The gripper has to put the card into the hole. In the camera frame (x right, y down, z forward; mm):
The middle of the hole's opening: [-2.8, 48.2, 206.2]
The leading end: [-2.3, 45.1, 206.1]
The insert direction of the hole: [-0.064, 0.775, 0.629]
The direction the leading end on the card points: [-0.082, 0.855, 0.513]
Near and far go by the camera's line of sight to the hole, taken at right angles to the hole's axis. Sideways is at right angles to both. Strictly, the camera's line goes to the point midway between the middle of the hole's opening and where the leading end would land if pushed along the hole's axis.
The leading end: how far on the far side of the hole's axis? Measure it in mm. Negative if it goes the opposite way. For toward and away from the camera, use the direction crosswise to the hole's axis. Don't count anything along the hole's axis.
1.9
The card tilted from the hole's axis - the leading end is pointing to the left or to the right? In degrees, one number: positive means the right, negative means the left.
-1
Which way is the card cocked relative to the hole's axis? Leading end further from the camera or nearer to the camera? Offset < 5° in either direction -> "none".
nearer
